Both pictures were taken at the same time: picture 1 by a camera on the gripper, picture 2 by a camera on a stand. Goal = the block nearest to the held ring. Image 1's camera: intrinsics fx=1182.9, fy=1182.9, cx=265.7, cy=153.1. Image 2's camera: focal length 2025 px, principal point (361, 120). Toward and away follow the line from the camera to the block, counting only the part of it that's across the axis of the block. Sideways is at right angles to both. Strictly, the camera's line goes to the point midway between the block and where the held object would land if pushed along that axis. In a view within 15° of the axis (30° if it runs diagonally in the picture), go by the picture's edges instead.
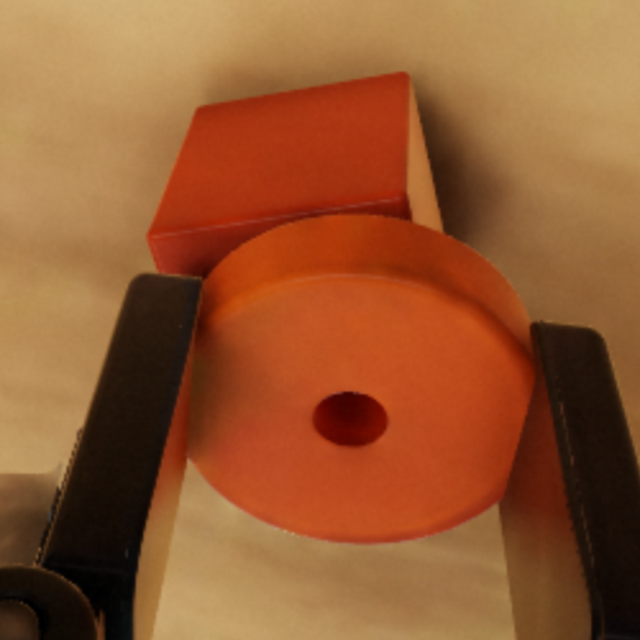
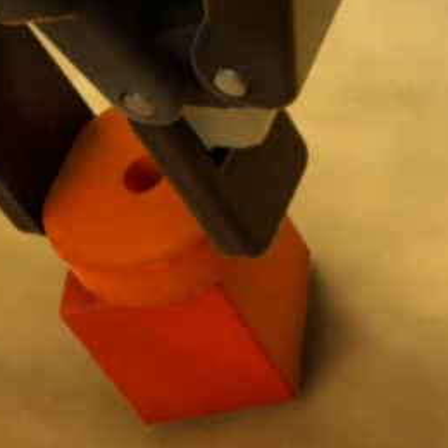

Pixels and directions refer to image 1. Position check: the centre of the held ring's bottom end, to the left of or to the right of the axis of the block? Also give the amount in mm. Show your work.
Leading end at (357, 354), block at (307, 344)
Gap along the axis ≈ 1.8 mm
Pushed straight on, it lands at (357, 344)
Its miss has a component of 50.2 px to the right
Scale that way ≈ 9.32 px/mm
Offset = 50.2 / 9.32 = 5.4 mm
Answer: 5.4 mm right
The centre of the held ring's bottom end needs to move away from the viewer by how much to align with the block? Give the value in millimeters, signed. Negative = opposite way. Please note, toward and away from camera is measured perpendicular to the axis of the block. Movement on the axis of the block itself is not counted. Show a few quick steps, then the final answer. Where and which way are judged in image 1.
Image 1: leading end at (357, 354), block at (307, 344)
Image 2: leading end at (174, 210), block at (149, 219)
Let g be the gap along the axis, d the offset away from image 1's camera, and s the offset to the right in image 1
s ≈ 5.4 mm
In image 1 it looks 0.3 mm out along the axis: 0.59 g + 0.8 d - 0.03 s = 0.3
In image 2 it looks -1.0 mm out along the axis: 0.75 g - 0.43 d - 0.49 s = -1.0
Solving: g = 1.8 mm, d = -0.7 mm
Answer: +0.7
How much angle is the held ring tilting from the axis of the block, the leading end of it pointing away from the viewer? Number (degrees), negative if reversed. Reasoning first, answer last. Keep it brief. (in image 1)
If it were straight, the held ring would be seen about 37° from end-on
It's seen about 41° from end-on
Its back end leans 41 - 37 = 4° away from the viewer, so its leading end points toward the viewer
Answer: -4
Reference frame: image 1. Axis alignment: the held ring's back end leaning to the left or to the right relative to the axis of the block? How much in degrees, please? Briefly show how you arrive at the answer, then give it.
Leading end at (357, 354)
10 mm back along its center line: (354, 421)
If it were straight, that would be at (353, 415)
The difference has a component of 2.1 px to the right
At about 10.18 px/mm, that's 2.1 / 10.18 = 0.2 mm
Its back end leans asin(0.2 / 10) = 1° that way, so its leading end points to the left
Answer: 1° right
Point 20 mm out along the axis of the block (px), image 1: (291, 472)
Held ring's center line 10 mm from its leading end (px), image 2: (146, 174)
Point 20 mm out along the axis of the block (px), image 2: (94, 138)
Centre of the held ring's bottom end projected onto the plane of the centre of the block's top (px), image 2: (178, 217)
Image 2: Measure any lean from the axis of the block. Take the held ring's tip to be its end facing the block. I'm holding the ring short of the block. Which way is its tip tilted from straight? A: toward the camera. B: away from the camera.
B
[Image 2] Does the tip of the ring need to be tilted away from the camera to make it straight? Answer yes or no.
no
